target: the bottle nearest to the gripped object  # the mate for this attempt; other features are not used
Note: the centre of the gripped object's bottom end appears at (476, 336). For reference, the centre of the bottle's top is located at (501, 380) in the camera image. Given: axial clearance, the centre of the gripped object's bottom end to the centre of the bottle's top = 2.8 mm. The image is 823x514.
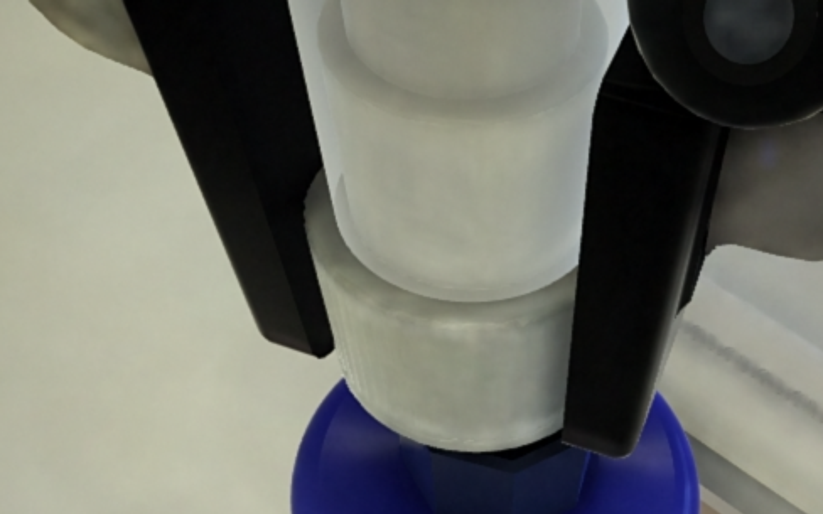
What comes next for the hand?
Shift the gripped object 2 mm to the right and 3 mm nearer to the camera. Then guide it straight on.
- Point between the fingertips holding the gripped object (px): (480, 335)
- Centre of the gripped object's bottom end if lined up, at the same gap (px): (501, 363)
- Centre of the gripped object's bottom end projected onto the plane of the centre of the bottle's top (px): (477, 353)
